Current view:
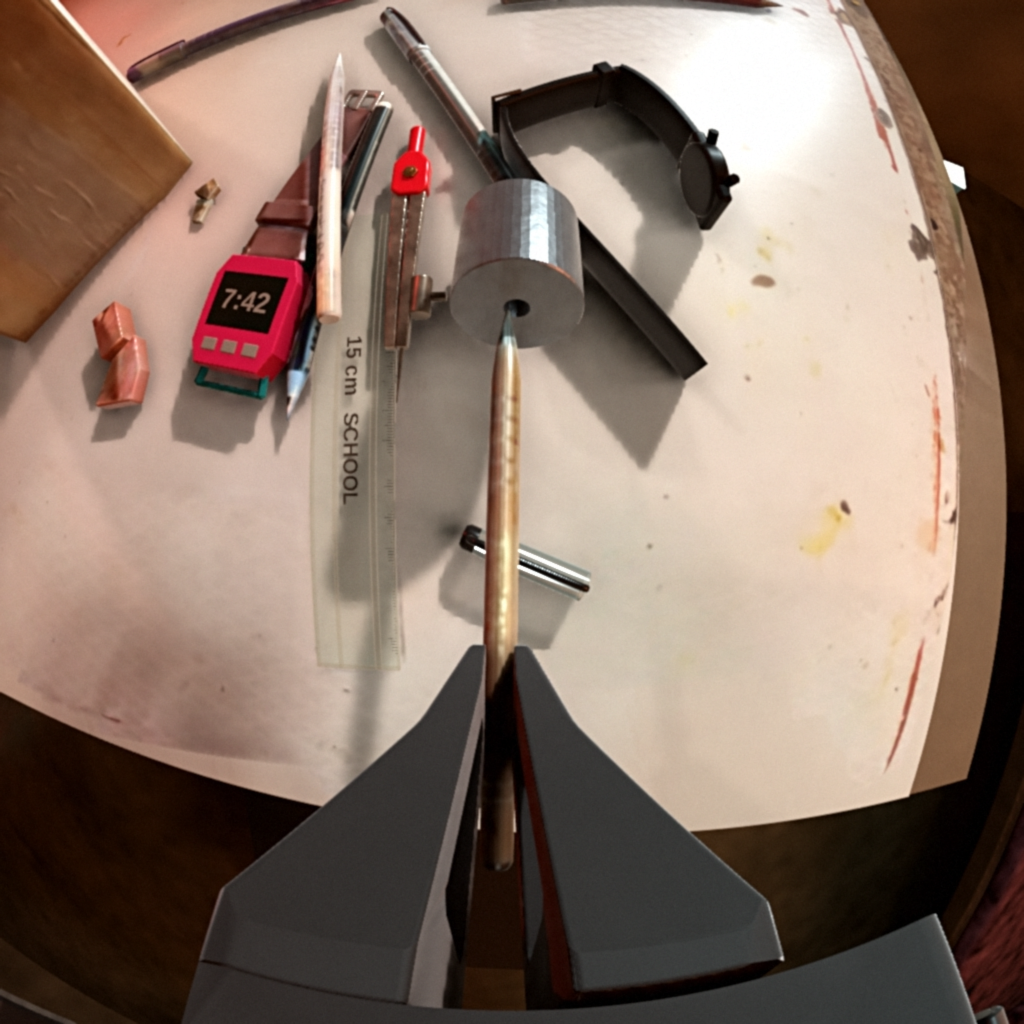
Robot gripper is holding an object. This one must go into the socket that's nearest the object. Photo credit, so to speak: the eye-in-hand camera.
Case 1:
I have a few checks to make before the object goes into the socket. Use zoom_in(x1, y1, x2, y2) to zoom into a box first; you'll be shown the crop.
zoom_in(420, 290, 570, 440)
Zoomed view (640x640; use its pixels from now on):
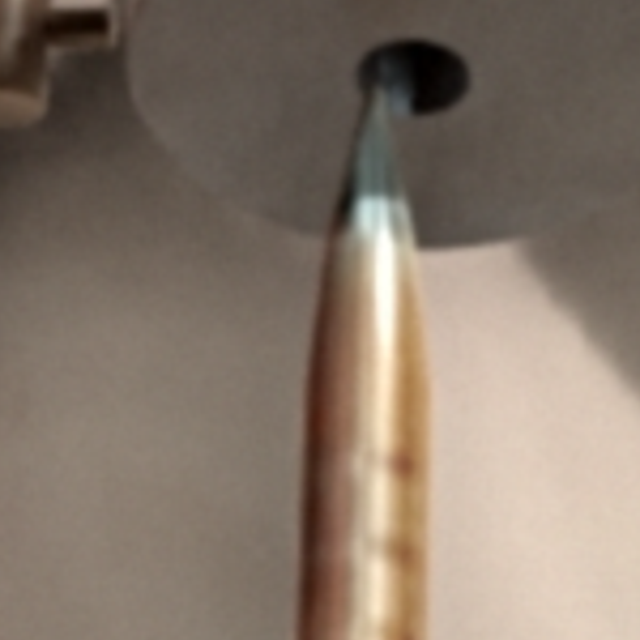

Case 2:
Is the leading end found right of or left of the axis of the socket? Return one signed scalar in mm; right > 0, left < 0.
-2

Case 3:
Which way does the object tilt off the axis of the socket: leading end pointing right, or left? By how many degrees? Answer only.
left, 0.7°

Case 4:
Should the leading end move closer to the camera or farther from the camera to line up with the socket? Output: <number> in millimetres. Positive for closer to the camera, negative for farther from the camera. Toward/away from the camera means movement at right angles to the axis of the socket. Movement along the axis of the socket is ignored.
-1

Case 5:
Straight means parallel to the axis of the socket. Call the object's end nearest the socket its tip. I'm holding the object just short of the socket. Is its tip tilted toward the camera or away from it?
Toward the camera.

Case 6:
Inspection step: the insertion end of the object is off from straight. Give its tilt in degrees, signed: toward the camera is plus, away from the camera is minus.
6.5°

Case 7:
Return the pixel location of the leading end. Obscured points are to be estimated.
(374, 91)

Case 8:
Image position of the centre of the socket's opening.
(412, 78)

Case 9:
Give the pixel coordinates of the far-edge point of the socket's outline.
(410, 116)

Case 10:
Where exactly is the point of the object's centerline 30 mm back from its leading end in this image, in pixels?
(361, 525)

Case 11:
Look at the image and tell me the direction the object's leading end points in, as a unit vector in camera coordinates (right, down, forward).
[0.02, -0.97, 0.24]

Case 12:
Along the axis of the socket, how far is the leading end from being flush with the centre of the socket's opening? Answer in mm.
2 mm

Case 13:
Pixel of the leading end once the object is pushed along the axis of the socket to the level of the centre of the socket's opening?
(375, 68)

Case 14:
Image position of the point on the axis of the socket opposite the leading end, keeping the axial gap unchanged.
(412, 100)
